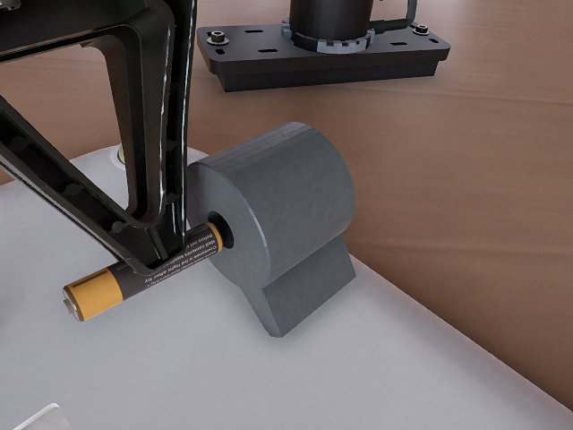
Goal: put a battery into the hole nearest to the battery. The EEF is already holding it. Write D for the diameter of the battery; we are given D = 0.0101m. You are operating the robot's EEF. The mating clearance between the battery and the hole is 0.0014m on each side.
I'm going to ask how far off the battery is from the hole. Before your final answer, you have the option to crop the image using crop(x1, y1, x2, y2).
crop(100, 170, 270, 340)
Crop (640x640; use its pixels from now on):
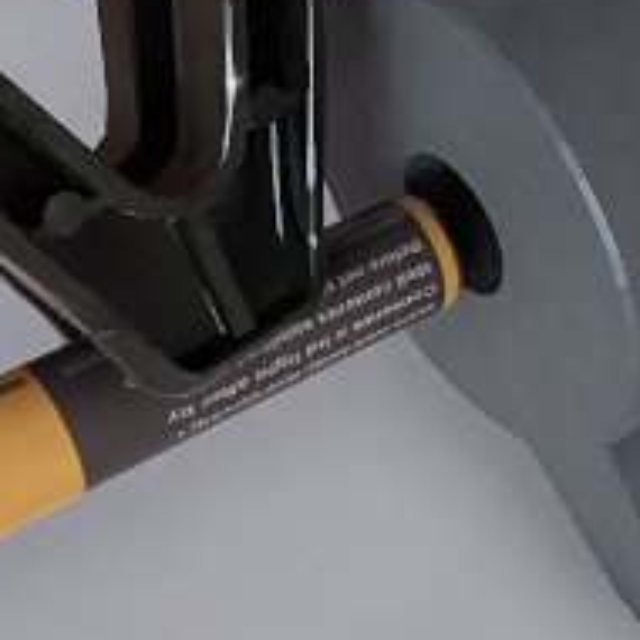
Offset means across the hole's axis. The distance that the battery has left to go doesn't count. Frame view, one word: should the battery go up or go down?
up
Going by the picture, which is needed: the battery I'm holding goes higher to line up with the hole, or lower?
higher
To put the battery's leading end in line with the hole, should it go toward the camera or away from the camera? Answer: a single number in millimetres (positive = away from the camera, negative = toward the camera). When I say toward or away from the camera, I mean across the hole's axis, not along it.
-3
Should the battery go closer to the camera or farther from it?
Closer
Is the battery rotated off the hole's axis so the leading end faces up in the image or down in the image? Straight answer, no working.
down
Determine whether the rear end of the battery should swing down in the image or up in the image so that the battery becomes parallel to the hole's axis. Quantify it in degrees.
3° down
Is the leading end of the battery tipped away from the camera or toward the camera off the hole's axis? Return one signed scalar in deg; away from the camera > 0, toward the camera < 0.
2
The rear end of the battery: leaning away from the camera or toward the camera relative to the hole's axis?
toward
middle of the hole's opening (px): (452, 225)
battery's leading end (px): (430, 246)
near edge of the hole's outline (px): (483, 207)
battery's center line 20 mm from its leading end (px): (211, 352)
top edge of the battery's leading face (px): (403, 191)
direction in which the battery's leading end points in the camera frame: [0.72, -0.37, 0.58]
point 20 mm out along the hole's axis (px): (236, 346)
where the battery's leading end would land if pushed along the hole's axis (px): (441, 240)
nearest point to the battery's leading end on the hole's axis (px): (442, 231)
